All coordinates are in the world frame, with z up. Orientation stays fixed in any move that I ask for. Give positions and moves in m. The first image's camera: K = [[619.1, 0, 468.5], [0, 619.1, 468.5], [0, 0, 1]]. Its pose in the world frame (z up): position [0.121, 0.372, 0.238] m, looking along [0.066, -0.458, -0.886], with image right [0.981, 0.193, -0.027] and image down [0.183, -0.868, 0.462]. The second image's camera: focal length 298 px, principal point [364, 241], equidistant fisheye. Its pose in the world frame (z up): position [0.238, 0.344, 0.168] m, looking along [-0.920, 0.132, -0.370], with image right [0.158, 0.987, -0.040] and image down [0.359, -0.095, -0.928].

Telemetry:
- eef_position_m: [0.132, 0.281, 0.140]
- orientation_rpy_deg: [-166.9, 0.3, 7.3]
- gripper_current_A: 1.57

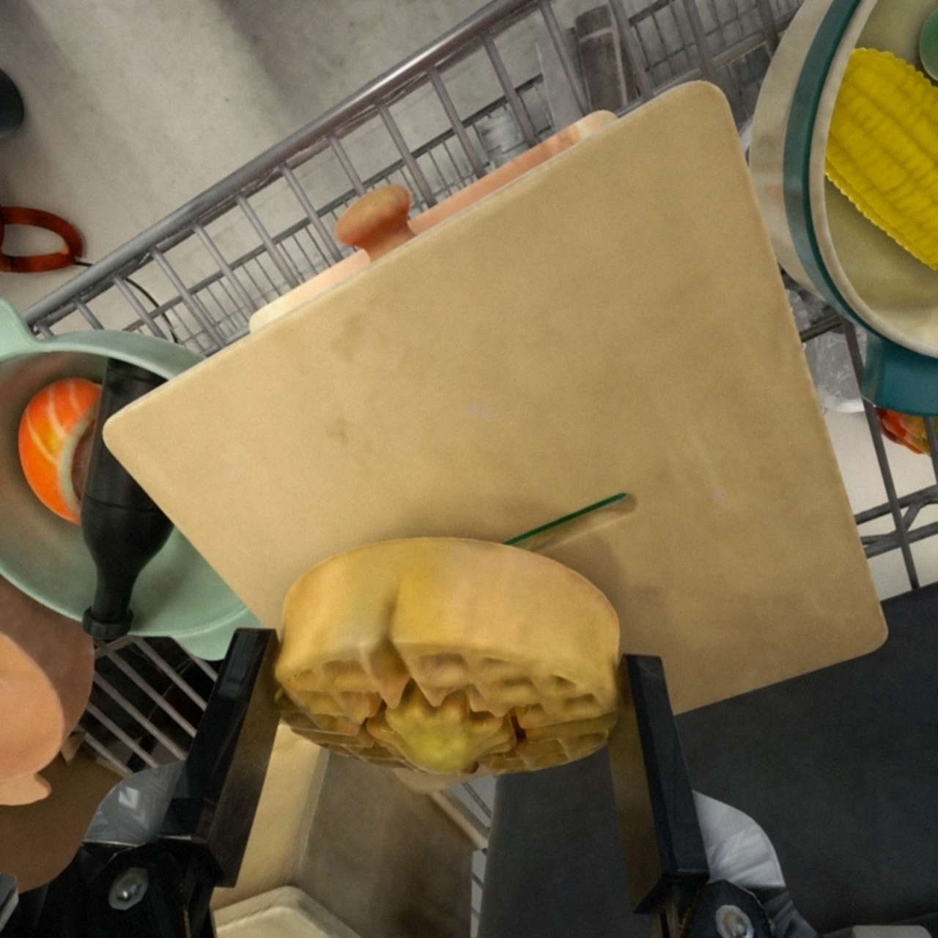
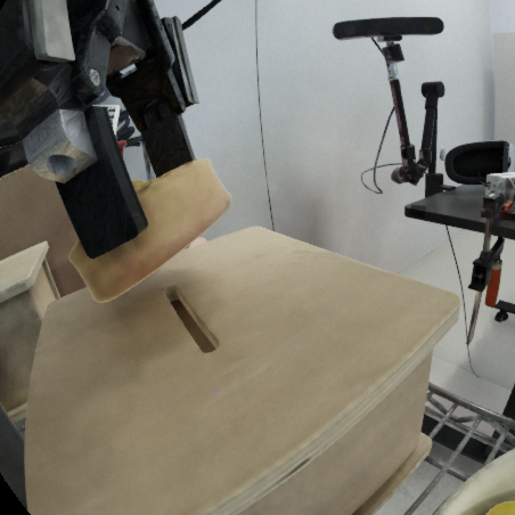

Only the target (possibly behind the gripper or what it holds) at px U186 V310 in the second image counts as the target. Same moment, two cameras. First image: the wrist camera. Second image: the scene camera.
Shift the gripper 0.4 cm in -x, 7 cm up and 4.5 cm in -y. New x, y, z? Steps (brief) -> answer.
Now at [0.132, 0.281, 0.140]
Move by [-0.004, -0.045, 0.070]
x: 0.132 - 0.004 = 0.128
y: 0.281 - 0.045 = 0.236
z: 0.140 + 0.070 = 0.210
Answer: [0.128, 0.236, 0.210]
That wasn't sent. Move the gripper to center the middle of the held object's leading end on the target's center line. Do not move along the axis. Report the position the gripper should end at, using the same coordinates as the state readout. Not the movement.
[0.147, 0.292, 0.140]
